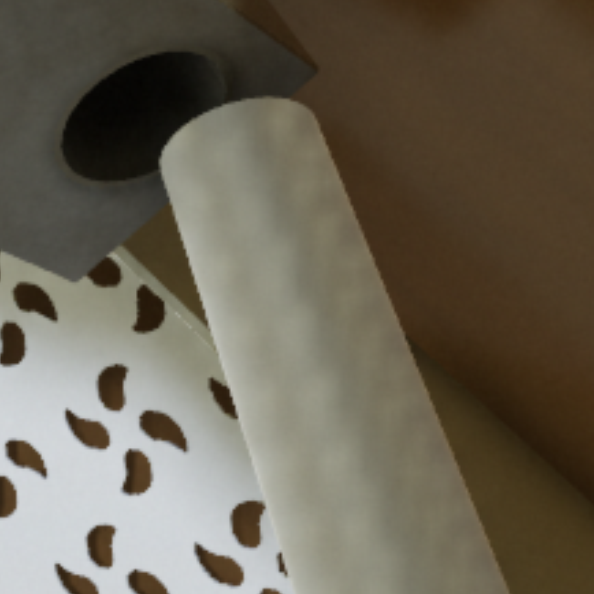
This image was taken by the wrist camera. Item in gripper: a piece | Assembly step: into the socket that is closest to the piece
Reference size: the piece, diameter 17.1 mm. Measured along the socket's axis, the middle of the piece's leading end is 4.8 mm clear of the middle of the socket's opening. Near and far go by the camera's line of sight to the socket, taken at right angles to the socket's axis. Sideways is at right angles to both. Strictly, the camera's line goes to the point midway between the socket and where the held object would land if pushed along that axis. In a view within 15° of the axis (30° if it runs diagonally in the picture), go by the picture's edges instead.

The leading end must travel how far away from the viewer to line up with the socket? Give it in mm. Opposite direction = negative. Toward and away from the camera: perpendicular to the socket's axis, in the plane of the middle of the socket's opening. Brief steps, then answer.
Leading end at (238,146), socket at (144,118)
Gap along the axis ≈ 4.8 mm
Pushed straight in, it lands at (217,115)
Its miss has a component of 35.6 px away from the viewer
Scale that way ≈ 5.53 px/mm
Offset = 35.6 / 5.53 = 6.4 mm
Answer: -6.4
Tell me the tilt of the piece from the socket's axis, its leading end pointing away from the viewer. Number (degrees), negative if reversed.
-2
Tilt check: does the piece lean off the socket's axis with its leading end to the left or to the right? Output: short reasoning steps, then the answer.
Leading end at (238,146)
30 mm back along its center line: (334,412)
If it were straight, that would be at (391,380)
The difference has a component of 65.3 px to the left
At about 10.87 px/mm, that's 65.3 / 10.87 = 6.0 mm
Its back end leans asin(6.0 / 30) = 12° that way, so its leading end points to the right
Answer: Right
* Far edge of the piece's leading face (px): (260,182)
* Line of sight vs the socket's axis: 54°
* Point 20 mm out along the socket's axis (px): (232,264)
